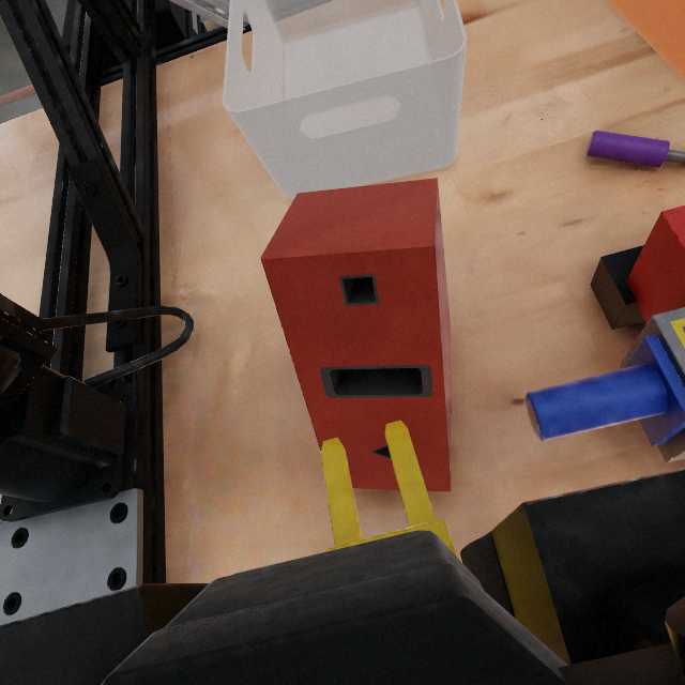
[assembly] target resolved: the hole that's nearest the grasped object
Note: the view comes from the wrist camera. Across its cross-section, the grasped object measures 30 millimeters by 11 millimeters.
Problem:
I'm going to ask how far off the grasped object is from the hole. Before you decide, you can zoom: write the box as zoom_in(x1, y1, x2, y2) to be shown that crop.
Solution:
zoom_in(190, 250, 530, 590)
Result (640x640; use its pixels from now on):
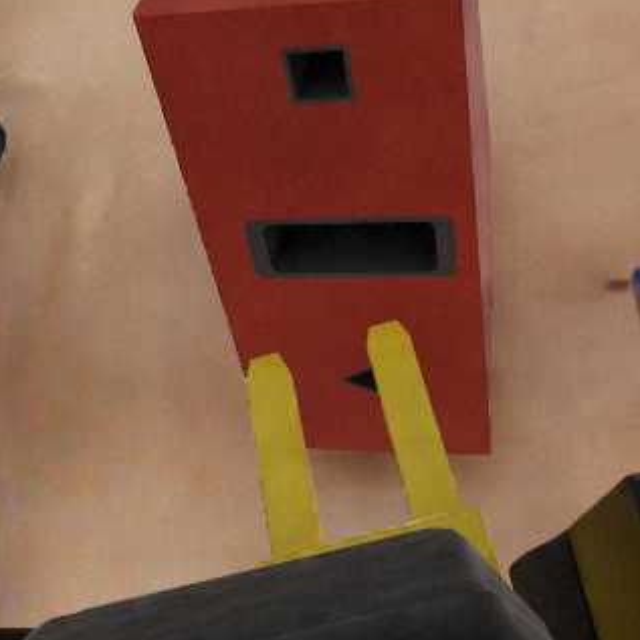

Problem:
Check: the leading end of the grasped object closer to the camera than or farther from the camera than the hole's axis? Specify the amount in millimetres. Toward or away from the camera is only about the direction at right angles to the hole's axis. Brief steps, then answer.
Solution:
Leading end at (324, 341), hole at (350, 248)
Gap along the axis ≈ 27.3 mm
Pushed straight in, it lands at (343, 224)
Its miss has a component of 22.6 px closer to the camera
Scale that way ≈ 4.01 px/mm
Offset = 22.6 / 4.01 = 5.6 mm
Answer: 5.6 mm closer

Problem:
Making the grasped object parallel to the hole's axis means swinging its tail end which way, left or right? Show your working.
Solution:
Leading end at (324, 341)
30 mm back along its center line: (366, 525)
If it were straight, that would be at (294, 515)
The difference has a component of 72.8 px right
At about 7.55 px/mm, that's 72.8 / 7.55 = 9.6 mm
Its tail end leans asin(9.6 / 30) = 19° that way, so its leading end points left
Answer: left

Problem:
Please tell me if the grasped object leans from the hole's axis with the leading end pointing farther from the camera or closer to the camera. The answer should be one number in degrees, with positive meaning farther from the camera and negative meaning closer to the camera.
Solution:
-4

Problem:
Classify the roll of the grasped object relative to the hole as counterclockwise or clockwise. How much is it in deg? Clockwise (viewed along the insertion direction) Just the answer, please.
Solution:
3° counterclockwise

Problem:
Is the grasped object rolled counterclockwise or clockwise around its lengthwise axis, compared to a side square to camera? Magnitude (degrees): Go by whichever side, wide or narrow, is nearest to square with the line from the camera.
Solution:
4° counterclockwise
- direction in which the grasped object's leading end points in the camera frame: [-0.16, -0.70, 0.70]
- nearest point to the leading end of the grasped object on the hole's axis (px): (331, 366)
